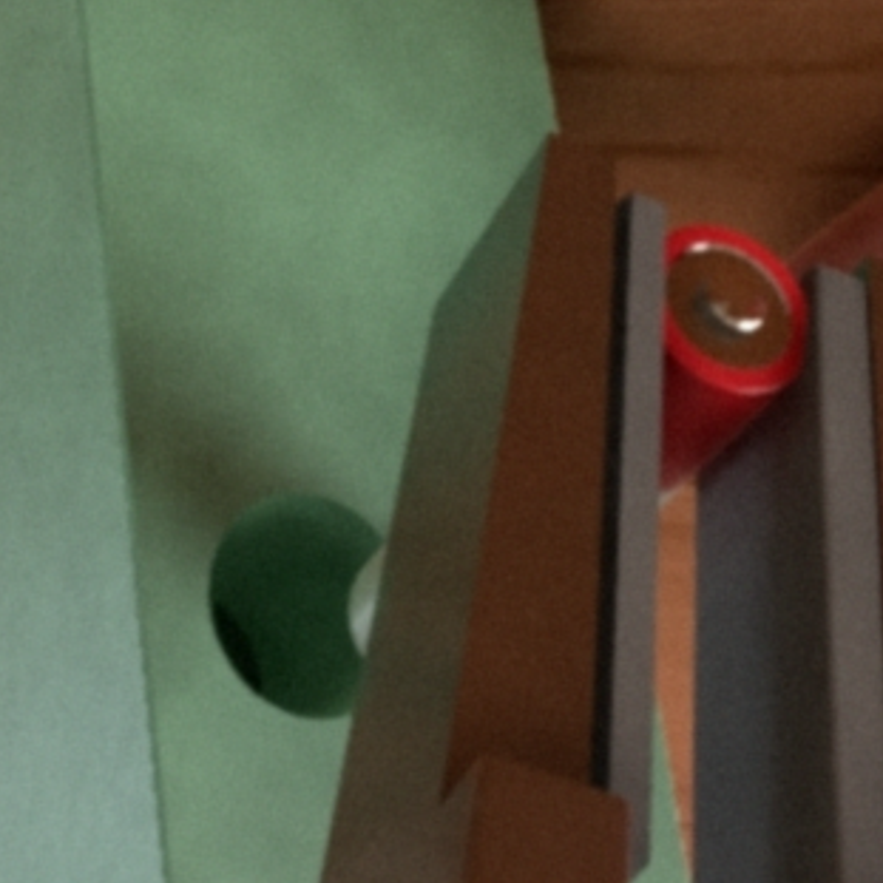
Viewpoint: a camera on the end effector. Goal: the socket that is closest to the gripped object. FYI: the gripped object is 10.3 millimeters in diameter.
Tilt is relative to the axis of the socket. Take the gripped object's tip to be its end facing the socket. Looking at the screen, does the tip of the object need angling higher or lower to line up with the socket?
Higher

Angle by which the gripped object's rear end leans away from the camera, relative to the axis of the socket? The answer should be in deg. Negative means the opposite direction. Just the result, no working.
-1

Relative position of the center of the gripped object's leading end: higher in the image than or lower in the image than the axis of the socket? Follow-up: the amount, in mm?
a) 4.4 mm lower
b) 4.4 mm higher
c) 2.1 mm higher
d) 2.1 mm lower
a

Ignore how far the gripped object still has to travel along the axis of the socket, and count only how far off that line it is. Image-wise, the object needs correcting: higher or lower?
Higher

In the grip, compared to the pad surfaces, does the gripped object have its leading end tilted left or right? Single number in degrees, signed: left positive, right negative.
0

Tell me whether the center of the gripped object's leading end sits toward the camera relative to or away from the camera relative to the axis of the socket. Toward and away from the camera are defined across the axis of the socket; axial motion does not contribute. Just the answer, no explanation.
away

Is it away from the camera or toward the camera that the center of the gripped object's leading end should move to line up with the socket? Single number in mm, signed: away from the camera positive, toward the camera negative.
-4.4
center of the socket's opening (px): [311, 604]
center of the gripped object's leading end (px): [419, 625]
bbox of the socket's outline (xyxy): [208, 493, 411, 719]
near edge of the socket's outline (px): [221, 650]
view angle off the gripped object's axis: 33°
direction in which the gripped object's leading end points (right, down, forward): [-0.37, 0.57, 0.73]
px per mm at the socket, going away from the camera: 13.3
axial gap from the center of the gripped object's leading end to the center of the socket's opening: 3.5 mm
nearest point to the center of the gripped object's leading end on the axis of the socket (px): [336, 590]
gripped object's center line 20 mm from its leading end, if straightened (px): [583, 542]
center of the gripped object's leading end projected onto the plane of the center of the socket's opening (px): [393, 638]
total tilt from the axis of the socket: 10°
